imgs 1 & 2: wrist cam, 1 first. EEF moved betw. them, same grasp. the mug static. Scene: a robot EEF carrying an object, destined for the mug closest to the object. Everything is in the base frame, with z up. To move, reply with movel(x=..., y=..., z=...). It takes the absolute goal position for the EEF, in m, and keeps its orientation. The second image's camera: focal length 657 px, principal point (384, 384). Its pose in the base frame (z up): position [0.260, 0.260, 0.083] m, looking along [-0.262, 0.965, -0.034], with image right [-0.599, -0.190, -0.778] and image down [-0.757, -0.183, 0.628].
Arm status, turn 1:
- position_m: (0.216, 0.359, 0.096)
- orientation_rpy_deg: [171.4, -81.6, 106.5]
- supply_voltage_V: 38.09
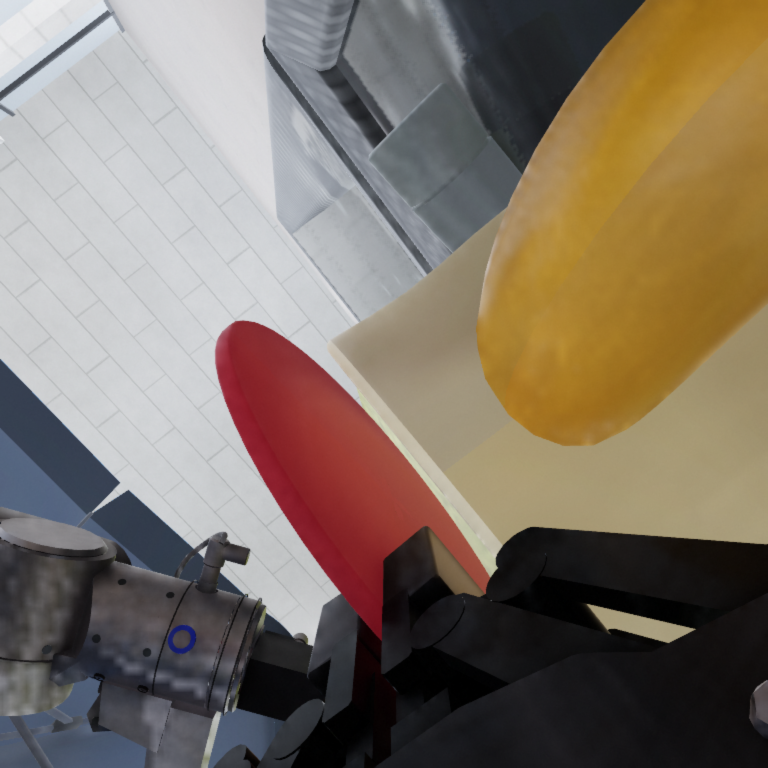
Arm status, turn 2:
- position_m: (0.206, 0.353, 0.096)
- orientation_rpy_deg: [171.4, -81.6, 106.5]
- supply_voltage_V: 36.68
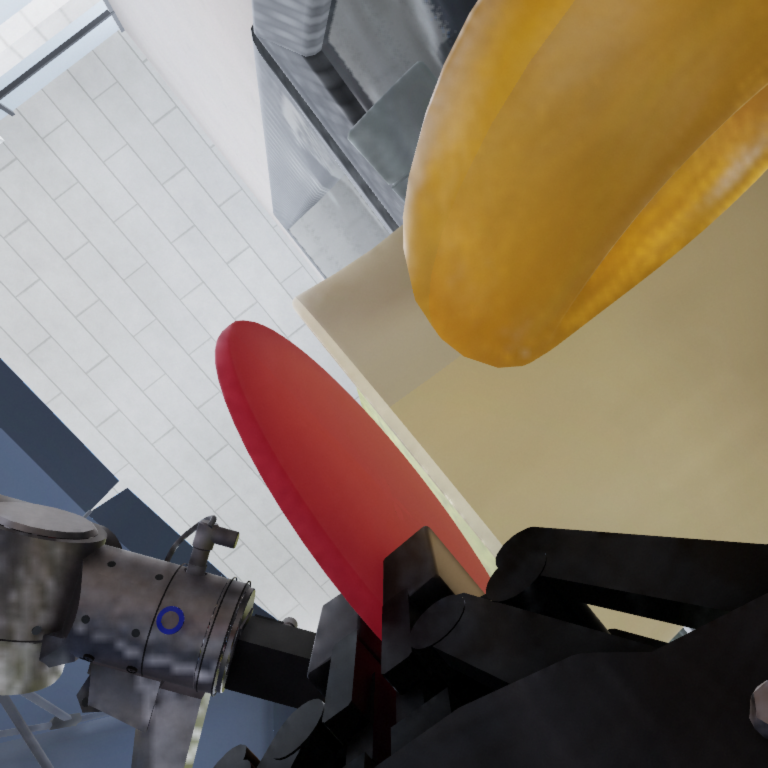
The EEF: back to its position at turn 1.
movel(x=0.216, y=0.359, z=0.096)

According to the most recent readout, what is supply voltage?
36.68 V
